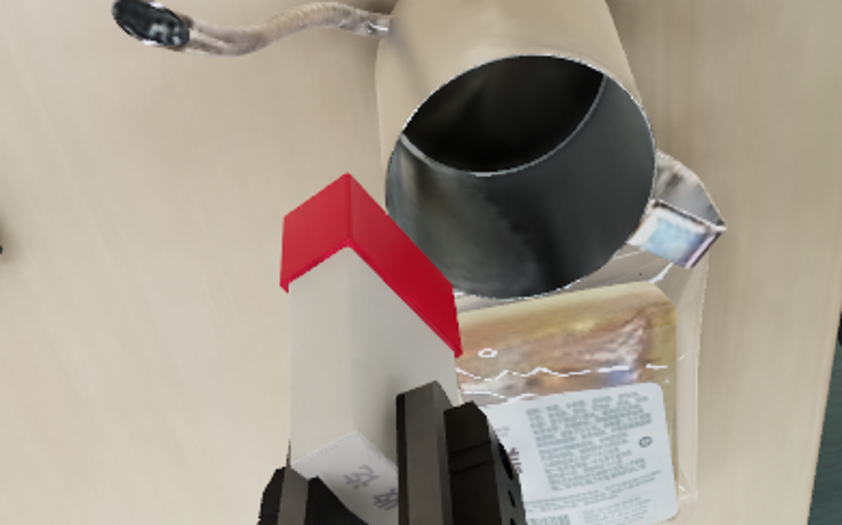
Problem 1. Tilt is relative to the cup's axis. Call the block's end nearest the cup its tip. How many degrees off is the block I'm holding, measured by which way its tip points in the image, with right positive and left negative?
-2.7°
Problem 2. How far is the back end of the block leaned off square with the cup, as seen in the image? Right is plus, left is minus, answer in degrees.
2.7°
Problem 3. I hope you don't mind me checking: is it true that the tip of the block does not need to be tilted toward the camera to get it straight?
Yes
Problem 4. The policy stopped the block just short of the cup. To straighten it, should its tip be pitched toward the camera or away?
Its tip should be pitched away from the camera.
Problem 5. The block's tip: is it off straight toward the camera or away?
Toward, by 7.8°.
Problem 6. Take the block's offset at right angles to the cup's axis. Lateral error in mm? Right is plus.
-34 mm
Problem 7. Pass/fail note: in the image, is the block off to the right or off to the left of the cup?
Off to the left
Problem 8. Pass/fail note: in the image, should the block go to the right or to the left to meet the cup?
To the right
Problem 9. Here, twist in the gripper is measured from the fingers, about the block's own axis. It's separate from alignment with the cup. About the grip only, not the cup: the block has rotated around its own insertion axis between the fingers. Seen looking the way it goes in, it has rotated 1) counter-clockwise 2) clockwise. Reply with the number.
1
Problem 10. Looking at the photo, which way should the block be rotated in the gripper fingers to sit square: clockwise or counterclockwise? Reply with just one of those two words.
clockwise
